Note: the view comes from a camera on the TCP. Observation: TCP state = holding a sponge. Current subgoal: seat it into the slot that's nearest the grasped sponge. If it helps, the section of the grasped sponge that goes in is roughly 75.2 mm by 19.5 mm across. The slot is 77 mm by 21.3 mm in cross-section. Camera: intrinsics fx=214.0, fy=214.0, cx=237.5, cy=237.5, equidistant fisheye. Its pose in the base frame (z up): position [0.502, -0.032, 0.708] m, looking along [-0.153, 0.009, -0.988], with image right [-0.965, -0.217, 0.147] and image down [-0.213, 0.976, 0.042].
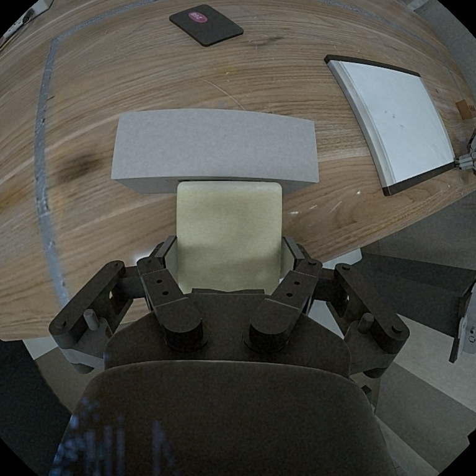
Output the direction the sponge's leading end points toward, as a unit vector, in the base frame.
[0.21, -0.98, 0.02]
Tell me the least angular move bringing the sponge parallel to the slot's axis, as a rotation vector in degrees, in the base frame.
[1, 0, 0]
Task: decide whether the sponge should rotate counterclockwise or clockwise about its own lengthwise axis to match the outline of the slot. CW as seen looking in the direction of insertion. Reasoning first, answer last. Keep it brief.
Across its leading end, its midline runs from (182,182) to (280,183)
Matched to the slot, that would run from (181,181) to (278,184)
So it's rolled about 7° counterclockwise
Answer: clockwise
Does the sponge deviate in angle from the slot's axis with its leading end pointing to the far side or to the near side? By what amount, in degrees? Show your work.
If it were straight, the sponge would be seen about 78° from end-on
It's seen about 79° from end-on
Its rear end leans 79 - 78 = 1° to the far side, so its leading end points to the near side
Answer: near side, 1 degree
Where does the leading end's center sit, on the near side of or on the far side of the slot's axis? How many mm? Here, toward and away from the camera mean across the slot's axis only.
Hard to tell from this view: somewhere between 14.0 mm to the near side and 1.0 mm to the far side. A closer look or another angle would help.
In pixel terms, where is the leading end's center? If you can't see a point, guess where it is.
(231,182)
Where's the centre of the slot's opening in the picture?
(230,183)
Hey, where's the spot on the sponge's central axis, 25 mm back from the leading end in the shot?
(231,217)
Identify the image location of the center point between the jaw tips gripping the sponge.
(230,247)
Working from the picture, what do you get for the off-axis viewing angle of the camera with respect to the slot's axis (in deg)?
78 degrees
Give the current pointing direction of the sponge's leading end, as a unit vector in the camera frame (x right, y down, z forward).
[0.01, -1.00, -0.06]
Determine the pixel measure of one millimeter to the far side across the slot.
0.3
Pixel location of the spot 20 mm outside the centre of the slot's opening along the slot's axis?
(230,209)
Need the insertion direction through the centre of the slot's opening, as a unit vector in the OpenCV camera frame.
[0.00, -1.00, -0.04]
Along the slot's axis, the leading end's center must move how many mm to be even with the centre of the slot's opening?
1.0 mm
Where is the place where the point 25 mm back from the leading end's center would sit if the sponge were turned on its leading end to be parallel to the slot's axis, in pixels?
(231,217)
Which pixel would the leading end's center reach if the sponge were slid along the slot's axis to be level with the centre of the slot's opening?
(231,180)
